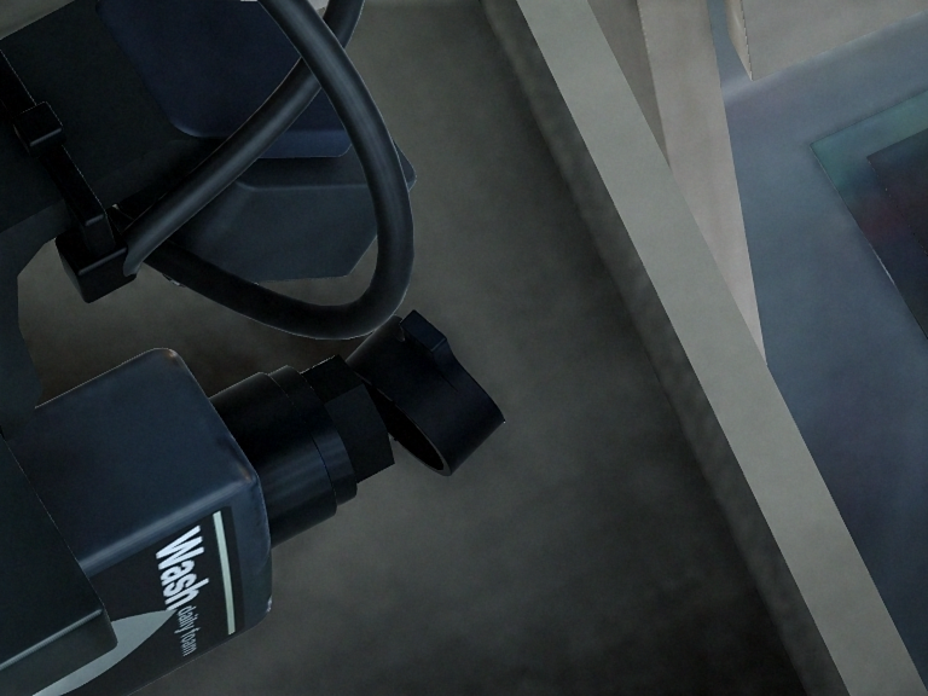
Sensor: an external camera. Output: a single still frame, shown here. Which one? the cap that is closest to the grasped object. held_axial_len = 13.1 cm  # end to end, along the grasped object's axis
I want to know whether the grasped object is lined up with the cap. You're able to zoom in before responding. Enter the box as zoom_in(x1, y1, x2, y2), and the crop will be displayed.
zoom_in(0, 146, 550, 696)
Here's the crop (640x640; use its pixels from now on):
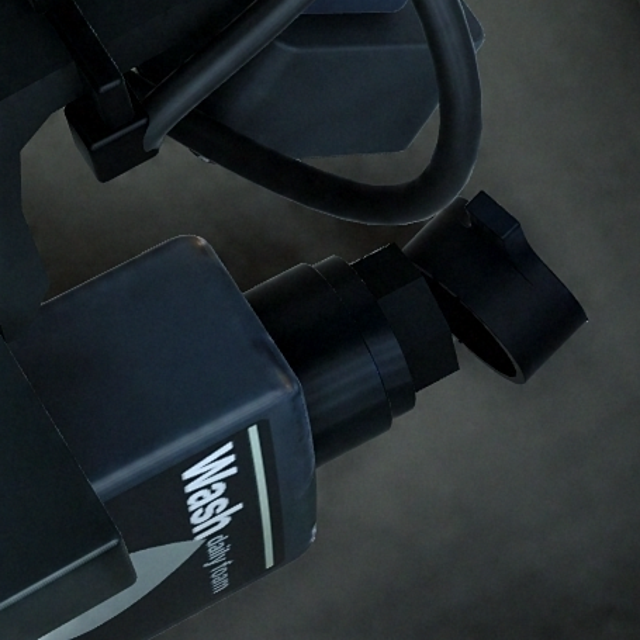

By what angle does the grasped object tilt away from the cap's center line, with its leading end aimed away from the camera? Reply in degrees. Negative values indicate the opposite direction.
4

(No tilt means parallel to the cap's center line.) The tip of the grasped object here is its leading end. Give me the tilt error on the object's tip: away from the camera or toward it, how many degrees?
Away from the camera, 4°

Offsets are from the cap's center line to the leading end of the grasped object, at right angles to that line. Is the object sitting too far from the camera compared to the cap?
No

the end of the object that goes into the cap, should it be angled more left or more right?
left

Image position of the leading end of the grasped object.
(420, 307)

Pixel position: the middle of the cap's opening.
(459, 321)

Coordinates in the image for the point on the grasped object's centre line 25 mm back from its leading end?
(287, 377)

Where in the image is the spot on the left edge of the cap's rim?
(402, 264)

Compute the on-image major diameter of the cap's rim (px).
158

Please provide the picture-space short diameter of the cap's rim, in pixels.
28

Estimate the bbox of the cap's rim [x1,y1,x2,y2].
[402, 264, 516, 377]

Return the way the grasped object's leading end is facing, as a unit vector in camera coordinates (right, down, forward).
[0.85, -0.45, 0.27]

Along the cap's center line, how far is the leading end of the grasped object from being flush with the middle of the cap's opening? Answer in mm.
4.7 mm

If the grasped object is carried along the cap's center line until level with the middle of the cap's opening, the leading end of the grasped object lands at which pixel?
(440, 288)

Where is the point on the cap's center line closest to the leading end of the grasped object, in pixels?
(440, 340)
